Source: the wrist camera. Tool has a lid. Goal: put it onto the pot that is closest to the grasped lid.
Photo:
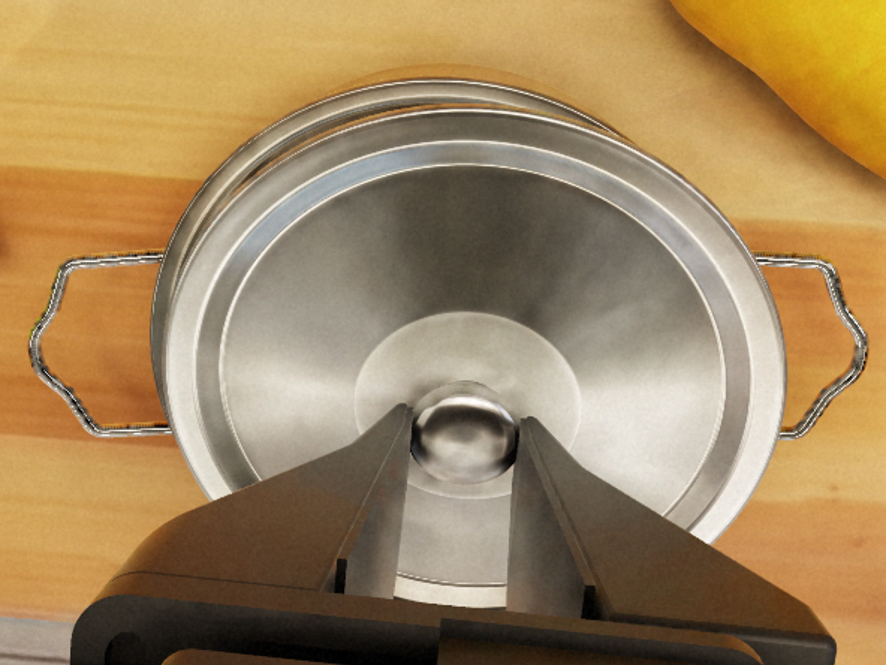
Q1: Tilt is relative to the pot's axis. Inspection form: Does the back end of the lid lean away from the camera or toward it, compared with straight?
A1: The back end leans 4° away from the camera.
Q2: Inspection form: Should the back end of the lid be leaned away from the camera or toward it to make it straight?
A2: The back end should be leaned 4° toward the camera.
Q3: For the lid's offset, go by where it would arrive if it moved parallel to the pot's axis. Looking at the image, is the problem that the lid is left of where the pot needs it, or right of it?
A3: It's right of it.
